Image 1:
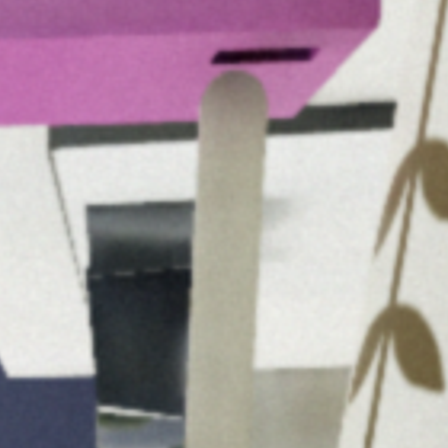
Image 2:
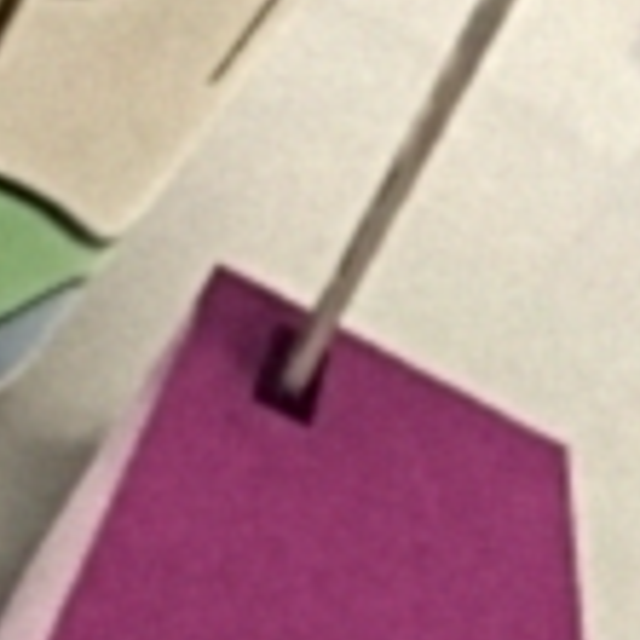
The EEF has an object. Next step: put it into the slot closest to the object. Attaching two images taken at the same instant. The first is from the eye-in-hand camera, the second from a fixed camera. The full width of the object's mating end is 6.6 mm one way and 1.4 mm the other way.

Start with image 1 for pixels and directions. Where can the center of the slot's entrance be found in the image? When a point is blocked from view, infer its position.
[265, 56]
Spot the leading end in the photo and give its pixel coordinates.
[235, 71]
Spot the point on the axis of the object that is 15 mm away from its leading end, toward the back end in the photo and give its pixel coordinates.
[226, 240]
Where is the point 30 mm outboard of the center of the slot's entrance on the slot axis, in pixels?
[251, 389]
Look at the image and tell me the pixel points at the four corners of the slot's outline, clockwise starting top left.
[217, 50], [323, 47], [310, 61], [209, 64]
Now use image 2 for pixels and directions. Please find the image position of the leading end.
[289, 381]
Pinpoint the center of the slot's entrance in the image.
[292, 372]
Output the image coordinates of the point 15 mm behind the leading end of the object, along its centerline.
[375, 222]
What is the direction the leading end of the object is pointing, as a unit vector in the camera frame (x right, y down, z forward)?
[-0.47, 0.75, 0.47]
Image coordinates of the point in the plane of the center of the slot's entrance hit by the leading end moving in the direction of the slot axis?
[281, 394]
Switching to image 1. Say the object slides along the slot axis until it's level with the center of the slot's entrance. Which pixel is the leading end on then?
[235, 55]
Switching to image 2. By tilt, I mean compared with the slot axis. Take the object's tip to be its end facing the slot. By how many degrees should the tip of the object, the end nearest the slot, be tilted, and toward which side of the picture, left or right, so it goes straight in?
5° to the left
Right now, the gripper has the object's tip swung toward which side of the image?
Right
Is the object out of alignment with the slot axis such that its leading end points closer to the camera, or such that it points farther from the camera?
farther
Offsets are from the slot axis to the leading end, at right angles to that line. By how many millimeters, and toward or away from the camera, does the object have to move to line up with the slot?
3 mm away from the camera.
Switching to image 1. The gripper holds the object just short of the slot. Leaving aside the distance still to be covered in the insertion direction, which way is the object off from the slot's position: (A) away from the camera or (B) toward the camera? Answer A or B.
B
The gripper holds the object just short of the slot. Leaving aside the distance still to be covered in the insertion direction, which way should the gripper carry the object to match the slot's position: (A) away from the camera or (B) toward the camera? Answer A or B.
A
